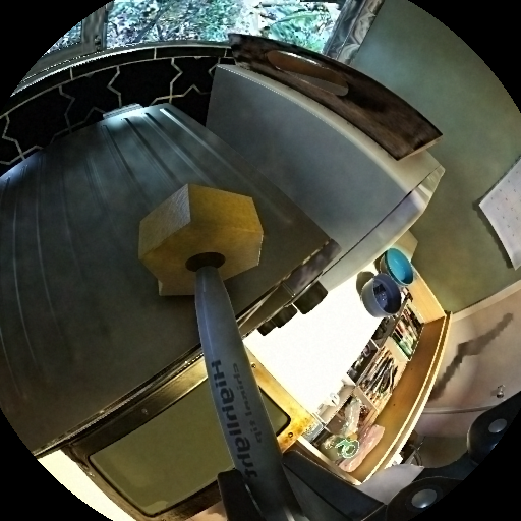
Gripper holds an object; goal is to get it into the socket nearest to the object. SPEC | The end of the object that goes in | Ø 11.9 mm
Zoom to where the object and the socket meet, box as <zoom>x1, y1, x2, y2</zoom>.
<zoom>110, 210, 290, 390</zoom>
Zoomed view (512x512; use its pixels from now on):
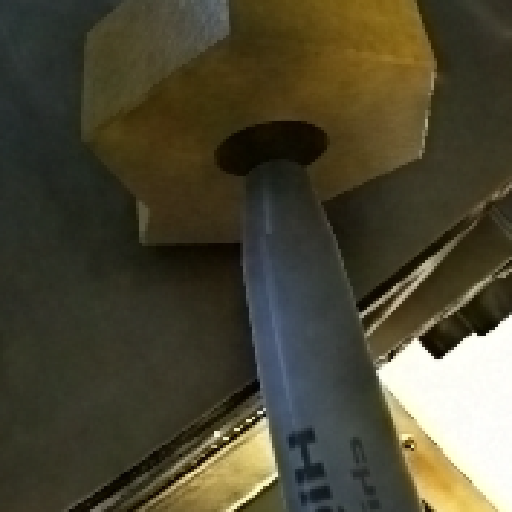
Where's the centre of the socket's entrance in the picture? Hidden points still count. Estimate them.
(271, 151)
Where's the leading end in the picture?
(275, 179)
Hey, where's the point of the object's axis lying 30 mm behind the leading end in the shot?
(320, 388)
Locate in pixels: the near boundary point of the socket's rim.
(267, 122)
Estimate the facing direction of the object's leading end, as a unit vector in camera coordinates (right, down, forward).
[-0.30, -0.75, 0.59]
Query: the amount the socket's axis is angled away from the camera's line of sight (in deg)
63 deg
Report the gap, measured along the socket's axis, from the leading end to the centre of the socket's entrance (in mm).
3.2 mm
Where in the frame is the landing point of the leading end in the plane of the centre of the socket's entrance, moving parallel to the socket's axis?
(272, 159)
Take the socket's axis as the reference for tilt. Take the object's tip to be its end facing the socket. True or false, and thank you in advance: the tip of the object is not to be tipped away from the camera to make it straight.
True
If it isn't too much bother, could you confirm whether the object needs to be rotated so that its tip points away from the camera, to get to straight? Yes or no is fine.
No
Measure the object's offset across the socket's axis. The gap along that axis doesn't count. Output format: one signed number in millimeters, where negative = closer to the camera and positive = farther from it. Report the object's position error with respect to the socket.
2.4
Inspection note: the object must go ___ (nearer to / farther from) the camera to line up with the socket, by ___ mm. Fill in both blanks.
Nearer to, 2.4 mm
